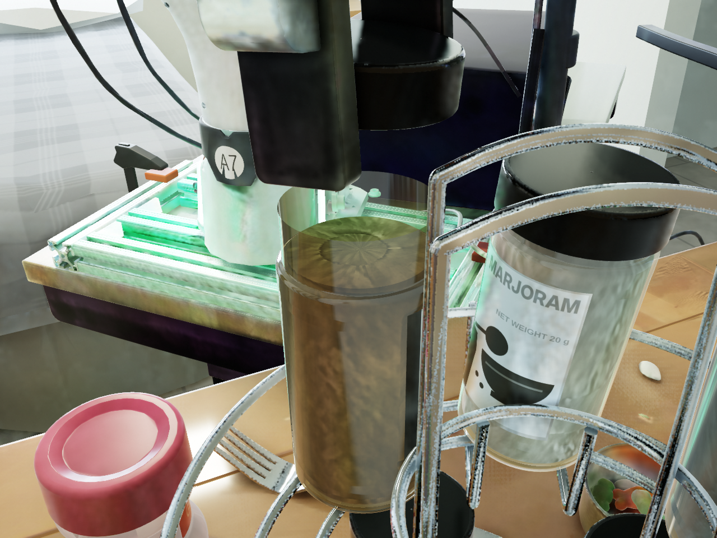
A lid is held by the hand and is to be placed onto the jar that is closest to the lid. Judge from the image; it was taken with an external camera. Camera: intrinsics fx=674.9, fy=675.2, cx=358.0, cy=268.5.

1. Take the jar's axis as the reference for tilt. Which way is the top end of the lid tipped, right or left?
It's tipped right.
